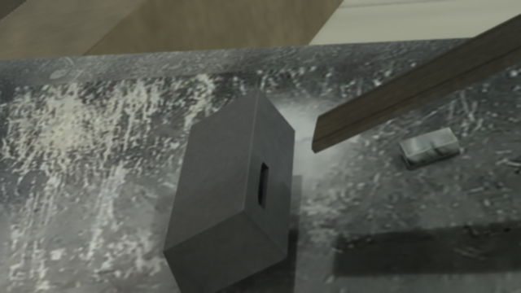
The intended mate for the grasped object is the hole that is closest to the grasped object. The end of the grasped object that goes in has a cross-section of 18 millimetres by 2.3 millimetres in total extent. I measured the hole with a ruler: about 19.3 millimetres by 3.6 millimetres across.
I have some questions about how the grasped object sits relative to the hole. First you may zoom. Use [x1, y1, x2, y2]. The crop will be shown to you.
[220, 3, 510, 293]
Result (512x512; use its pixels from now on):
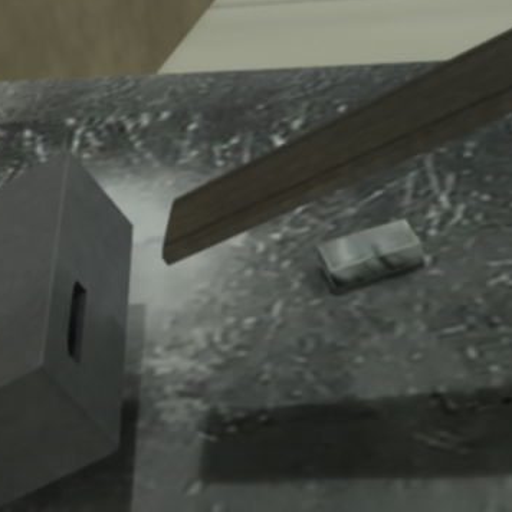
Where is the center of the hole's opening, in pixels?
(76, 320)
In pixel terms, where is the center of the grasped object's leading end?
(170, 230)
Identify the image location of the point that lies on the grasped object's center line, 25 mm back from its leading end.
(307, 164)
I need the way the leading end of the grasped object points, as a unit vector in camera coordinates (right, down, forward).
[-0.81, 0.40, 0.44]
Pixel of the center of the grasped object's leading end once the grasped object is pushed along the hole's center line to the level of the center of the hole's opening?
(61, 288)
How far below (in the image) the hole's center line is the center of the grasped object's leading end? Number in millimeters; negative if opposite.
-5.8
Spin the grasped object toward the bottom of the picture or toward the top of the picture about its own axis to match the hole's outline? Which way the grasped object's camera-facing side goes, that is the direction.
Down
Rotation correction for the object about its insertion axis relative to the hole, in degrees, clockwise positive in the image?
-6
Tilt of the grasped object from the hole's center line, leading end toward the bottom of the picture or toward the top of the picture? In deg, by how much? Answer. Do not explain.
2 degrees up
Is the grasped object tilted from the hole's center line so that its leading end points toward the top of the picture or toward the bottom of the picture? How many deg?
2 degrees up
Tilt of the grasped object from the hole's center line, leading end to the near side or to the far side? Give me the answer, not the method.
Far side
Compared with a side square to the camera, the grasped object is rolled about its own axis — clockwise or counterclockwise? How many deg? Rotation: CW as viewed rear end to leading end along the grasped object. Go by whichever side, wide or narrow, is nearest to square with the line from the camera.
26 degrees counterclockwise
